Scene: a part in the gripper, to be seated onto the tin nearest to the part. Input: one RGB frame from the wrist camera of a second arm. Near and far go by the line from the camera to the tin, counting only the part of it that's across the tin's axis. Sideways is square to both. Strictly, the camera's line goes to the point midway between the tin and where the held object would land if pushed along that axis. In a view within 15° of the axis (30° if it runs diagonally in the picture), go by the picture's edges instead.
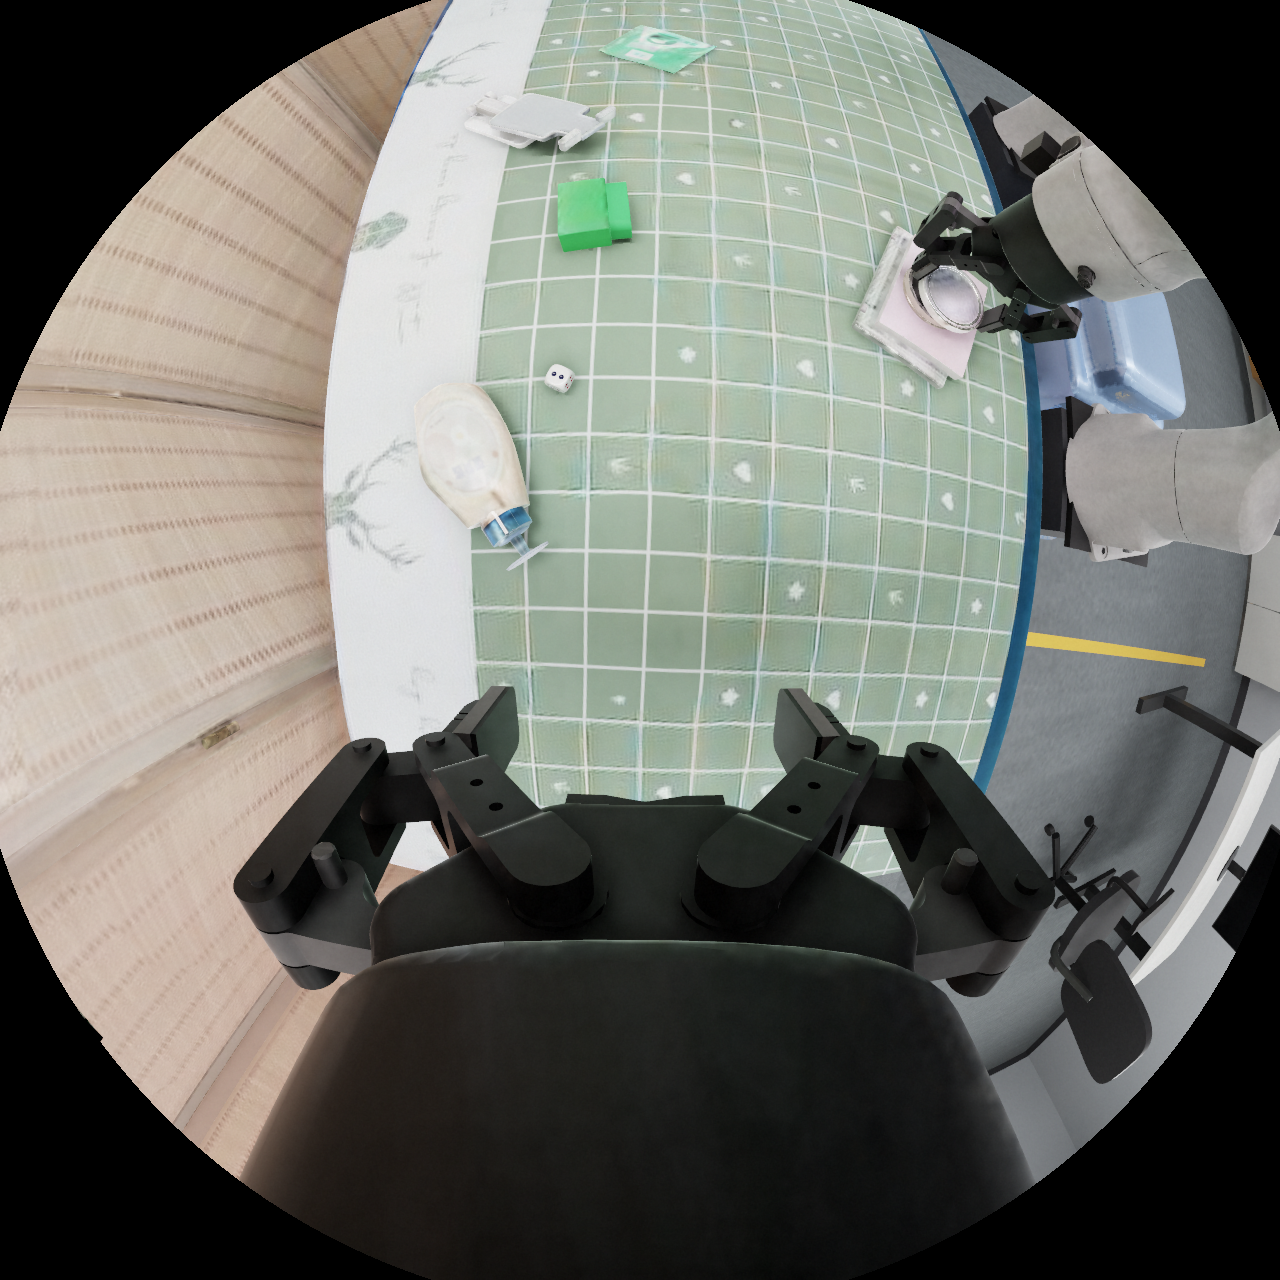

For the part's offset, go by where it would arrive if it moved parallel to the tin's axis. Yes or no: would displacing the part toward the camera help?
Yes

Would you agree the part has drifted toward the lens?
No

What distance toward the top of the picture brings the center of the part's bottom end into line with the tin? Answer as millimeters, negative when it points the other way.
9.0

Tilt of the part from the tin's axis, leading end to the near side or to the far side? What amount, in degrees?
far side, 4°

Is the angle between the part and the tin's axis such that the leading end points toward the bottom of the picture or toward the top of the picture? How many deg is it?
up, 2°
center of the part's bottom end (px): [949, 298]
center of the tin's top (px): [939, 293]
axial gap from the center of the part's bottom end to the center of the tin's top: 4.3 mm
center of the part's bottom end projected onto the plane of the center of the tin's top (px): [947, 300]
